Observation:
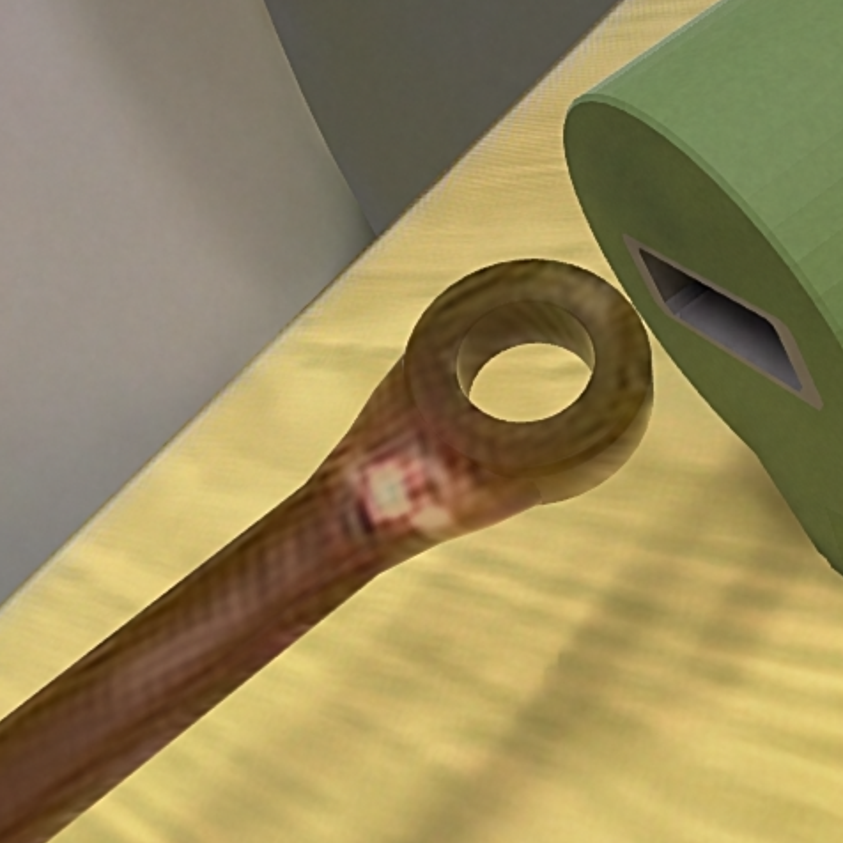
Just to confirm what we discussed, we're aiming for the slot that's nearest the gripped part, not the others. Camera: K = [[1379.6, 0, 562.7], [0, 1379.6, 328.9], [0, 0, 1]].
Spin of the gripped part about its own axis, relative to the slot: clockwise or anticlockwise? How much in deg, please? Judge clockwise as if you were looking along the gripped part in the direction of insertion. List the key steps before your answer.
Across its leading end, its midline runs from [584, 274] to [658, 341]
Matched to the slot, that would run from [591, 293] to [652, 321]
So it's rolled about 31° clockwise
Final answer: 31° clockwise
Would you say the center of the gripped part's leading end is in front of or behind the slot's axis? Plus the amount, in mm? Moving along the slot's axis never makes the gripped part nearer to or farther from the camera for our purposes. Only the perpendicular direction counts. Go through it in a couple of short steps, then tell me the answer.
Leading end at [621, 307], slot at [715, 316]
Gap along the axis ≈ 6.8 mm
Pushed straight in, it lands at [668, 272]
Its miss has a component of 12.4 px away from the viewer
Scale that way ≈ 2.55 px/mm
Offset = 12.4 / 2.55 = 4.9 mm
Final answer: 4.9 mm behind
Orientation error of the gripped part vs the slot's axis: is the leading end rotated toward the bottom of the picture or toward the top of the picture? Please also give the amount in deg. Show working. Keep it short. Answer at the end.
Leading end at [621, 307]
50 mm back along its center line: [254, 596]
If it were straight, that would be at [245, 580]
The difference has a component of 19.0 px toward the bottom of the picture
At about 9.72 px/mm, that's 19.0 / 9.72 = 2.0 mm
Its back end leans asin(2.0 / 50) = 2° that way, so its leading end points toward the top of the picture
Final answer: 2° up
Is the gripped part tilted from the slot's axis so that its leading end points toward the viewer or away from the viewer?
away
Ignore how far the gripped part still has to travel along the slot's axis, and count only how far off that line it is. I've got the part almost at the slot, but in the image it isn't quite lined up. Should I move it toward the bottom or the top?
bottom
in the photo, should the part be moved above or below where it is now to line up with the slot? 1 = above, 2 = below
2
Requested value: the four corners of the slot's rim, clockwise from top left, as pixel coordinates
[635, 245], [772, 322], [806, 396], [668, 311]
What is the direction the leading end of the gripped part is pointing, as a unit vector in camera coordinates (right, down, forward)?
[0.75, -0.59, 0.29]
